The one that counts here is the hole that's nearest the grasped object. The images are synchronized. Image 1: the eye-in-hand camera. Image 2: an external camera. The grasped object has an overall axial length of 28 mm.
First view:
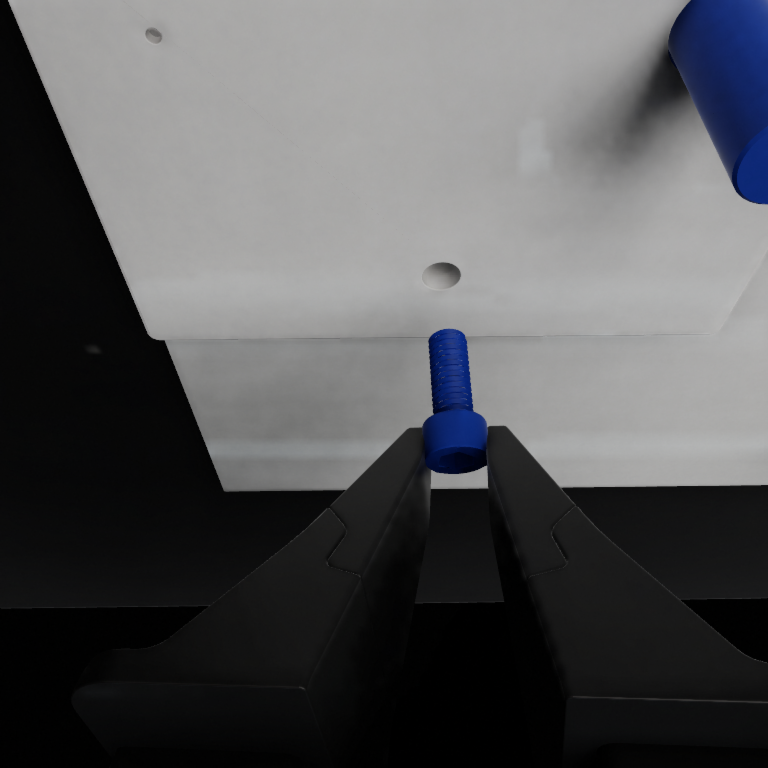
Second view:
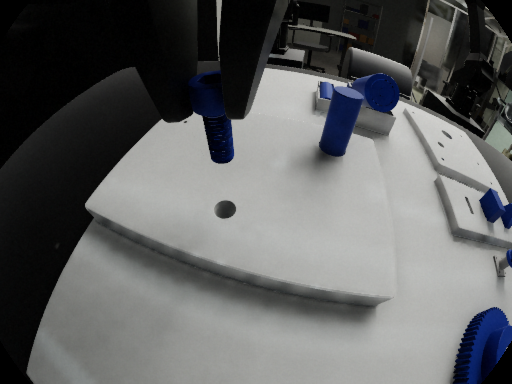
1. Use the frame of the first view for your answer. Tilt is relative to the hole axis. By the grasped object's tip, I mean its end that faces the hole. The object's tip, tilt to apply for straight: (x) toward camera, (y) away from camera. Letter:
y

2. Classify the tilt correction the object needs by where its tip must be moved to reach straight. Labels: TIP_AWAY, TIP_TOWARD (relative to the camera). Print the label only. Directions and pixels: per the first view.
TIP_AWAY

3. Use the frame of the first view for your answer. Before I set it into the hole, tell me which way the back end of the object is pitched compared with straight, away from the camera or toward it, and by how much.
Away from the camera by 4°

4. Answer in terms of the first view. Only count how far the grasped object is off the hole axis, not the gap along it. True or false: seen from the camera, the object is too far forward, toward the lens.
True

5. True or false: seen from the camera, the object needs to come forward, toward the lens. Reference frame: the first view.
False

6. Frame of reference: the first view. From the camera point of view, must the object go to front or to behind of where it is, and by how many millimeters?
To behind, 5.3 mm
